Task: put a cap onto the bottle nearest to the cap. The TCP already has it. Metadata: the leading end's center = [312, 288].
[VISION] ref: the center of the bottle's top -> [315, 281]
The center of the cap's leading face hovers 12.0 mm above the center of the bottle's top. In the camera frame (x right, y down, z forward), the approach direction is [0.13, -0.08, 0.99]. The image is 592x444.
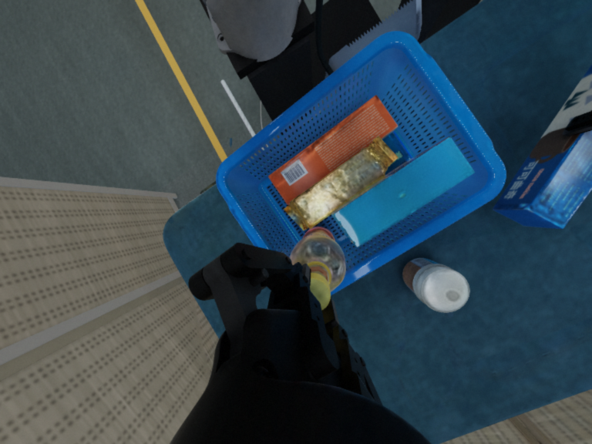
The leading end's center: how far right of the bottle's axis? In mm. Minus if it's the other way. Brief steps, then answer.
Leading end at [312, 288], bottle at [315, 281]
Gap along the axis ≈ 12.0 mm
Pushed straight on, it lands at [313, 283]
Its miss has a component of 2.3 px left
Scale that way ≈ 1.07 px/mm
Offset = 2.3 / 1.07 = 2.1 mm
Answer: -2.1
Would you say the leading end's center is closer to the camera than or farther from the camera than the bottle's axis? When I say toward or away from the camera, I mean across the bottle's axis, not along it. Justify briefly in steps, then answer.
Leading end at [312, 288], bottle at [315, 281]
Gap along the axis ≈ 12.0 mm
Pushed straight on, it lands at [313, 283]
Its miss has a component of 1.7 px farther from the camera
Scale that way ≈ 1.03 px/mm
Offset = 1.7 / 1.03 = 1.7 mm
Answer: Farther
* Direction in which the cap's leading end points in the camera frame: [0.13, -0.11, 0.99]
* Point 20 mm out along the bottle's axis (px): [315, 290]
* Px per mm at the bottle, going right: 1.1
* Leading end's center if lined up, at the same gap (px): [315, 286]
